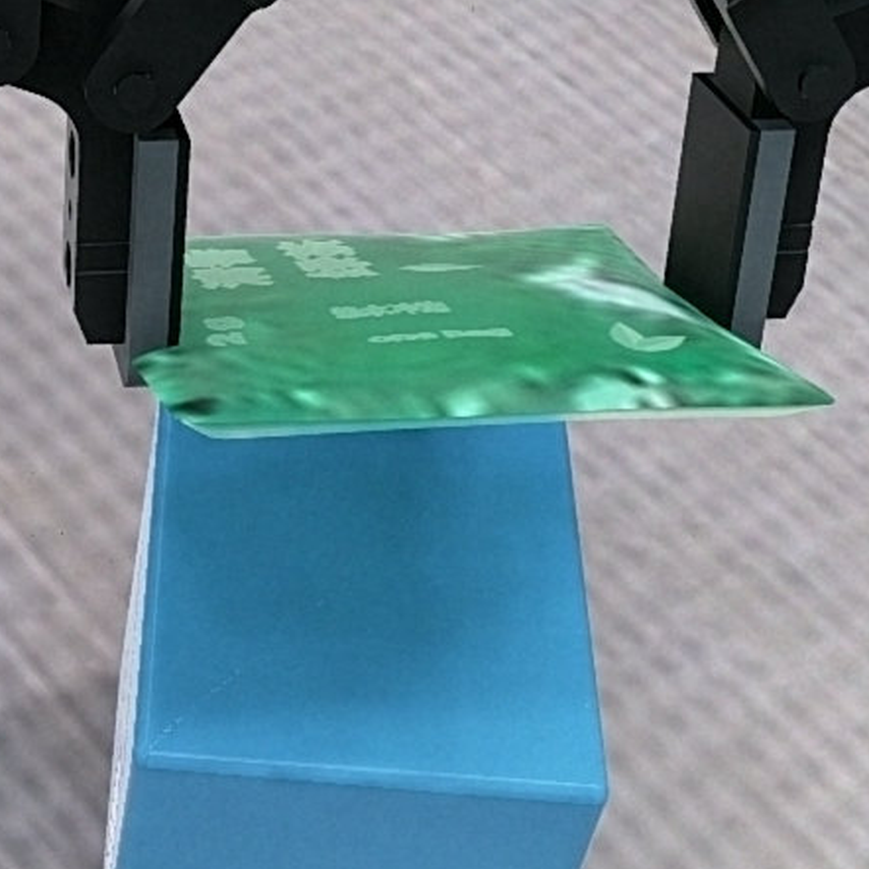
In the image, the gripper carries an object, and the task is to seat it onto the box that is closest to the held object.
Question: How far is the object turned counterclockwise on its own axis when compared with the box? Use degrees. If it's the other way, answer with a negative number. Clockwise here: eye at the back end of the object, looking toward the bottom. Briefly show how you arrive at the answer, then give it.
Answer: Across its bottom, its midline runs from [123, 341] to [690, 322]
Matched to the box, that would run from [122, 329] to [702, 334]
So it's rolled about 8° counterclockwise
Answer: +8
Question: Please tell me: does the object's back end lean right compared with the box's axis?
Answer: no
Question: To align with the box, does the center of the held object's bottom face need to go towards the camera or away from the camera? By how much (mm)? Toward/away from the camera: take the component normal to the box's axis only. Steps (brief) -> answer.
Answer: Bottom at [414, 331], box at [370, 561]
Gap along the axis ≈ 45.3 mm
Pushed straight on, it lands at [365, 541]
Its miss has a component of 18.0 px away from the camera
Scale that way ≈ 4.82 px/mm
Offset = 18.0 / 4.82 = 3.7 mm
Answer: towards, 3.7 mm
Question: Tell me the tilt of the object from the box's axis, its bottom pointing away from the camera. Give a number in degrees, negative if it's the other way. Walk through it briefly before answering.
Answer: If it were straight, the object would be seen about 48° from end-on
It's seen about 74° from end-on
Its back end leans 74 - 48 = 26° away from the camera, so its bottom points towards the camera
Answer: -26
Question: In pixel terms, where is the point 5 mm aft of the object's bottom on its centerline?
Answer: [415, 298]
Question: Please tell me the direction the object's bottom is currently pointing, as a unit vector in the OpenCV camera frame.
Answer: [-0.02, 0.98, 0.20]
